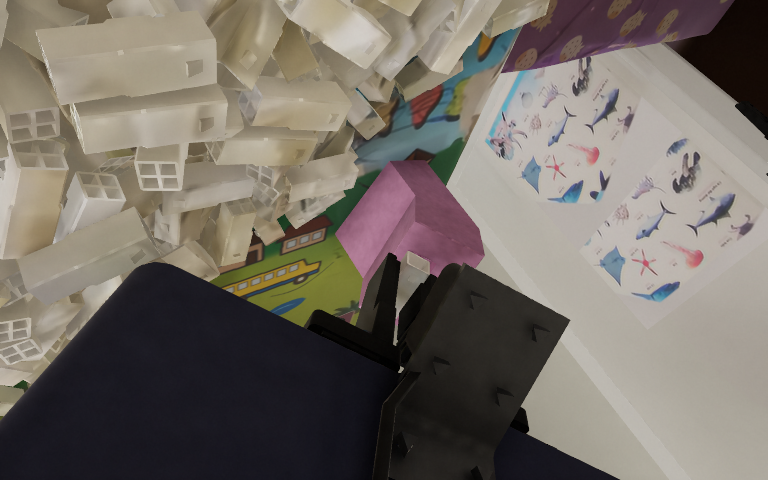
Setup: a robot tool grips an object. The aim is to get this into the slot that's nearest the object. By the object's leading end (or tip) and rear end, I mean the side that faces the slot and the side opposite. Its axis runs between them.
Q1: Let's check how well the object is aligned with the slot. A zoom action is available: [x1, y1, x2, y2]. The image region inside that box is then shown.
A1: [280, 130, 490, 340]
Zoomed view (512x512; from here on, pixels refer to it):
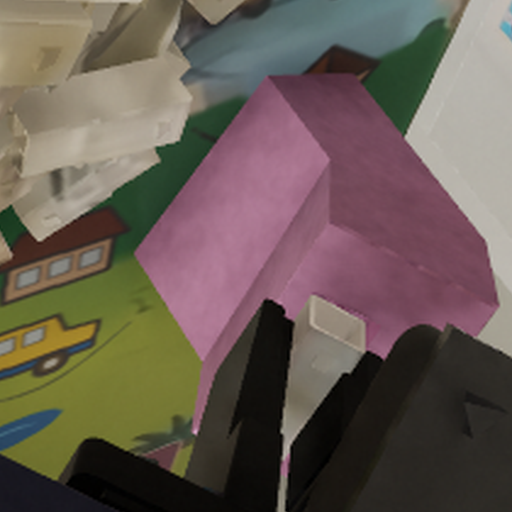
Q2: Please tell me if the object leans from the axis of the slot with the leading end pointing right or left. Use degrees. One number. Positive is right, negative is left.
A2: +0.7
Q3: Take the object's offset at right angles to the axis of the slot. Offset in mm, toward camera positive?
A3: 14.3 mm
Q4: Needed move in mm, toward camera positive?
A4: -14.3 mm
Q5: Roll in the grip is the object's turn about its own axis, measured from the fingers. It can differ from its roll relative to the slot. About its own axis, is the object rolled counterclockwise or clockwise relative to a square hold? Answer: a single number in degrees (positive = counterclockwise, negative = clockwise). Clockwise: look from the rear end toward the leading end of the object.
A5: +0.2
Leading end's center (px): (296, 368)
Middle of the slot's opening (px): (305, 371)
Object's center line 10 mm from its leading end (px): (293, 403)
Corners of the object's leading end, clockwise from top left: (311, 293), (364, 321), (281, 438), (230, 412)
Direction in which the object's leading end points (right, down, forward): [0.07, -0.47, 0.88]
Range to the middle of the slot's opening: 23.6 cm
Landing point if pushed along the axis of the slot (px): (299, 301)
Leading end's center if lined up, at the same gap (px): (302, 441)
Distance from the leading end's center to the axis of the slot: 14.3 mm
